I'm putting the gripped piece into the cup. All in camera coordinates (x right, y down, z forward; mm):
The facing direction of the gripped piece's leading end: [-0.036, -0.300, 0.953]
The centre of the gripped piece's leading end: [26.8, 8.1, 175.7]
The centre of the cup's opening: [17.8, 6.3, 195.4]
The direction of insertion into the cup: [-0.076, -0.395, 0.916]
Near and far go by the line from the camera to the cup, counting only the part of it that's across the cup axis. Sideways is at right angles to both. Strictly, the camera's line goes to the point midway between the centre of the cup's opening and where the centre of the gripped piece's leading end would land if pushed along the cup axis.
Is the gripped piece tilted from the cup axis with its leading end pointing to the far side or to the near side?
Far side
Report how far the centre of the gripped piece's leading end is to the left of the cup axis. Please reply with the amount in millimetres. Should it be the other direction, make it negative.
-9.3
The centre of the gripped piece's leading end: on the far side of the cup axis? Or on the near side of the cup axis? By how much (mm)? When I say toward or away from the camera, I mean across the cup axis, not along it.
Near side, 2.6 mm
